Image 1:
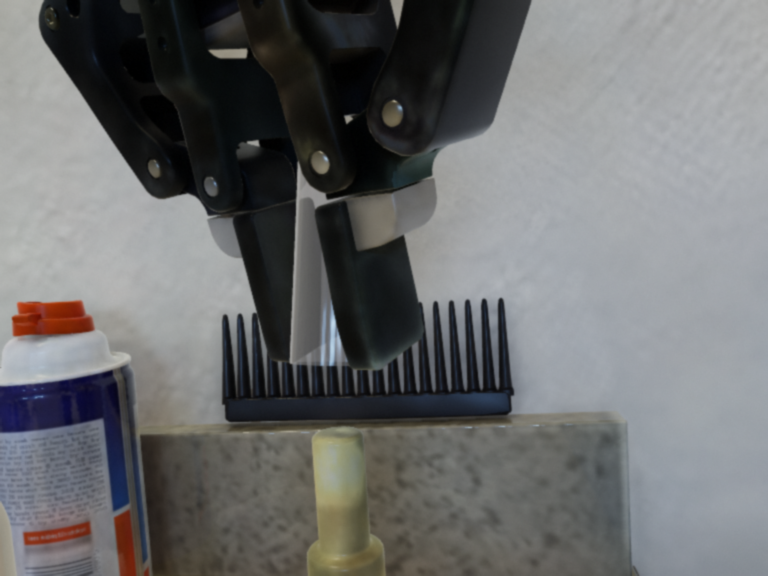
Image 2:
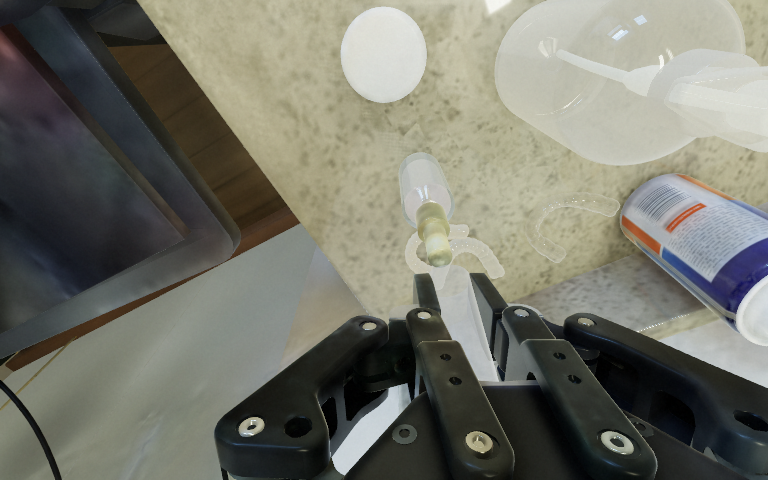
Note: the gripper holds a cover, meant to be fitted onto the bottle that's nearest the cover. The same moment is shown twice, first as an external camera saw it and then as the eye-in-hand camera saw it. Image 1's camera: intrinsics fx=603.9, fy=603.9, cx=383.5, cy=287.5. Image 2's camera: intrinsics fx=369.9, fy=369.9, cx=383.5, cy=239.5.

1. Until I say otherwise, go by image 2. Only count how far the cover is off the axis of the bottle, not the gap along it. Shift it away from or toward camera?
Toward
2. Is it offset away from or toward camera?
Away
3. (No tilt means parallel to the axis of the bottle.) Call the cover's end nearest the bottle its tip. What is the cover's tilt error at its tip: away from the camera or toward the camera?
The tip is off by 10° toward the camera.
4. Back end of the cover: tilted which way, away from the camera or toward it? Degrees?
Away from the camera, 10°
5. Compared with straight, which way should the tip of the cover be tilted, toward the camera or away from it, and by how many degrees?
Away from the camera, 10°
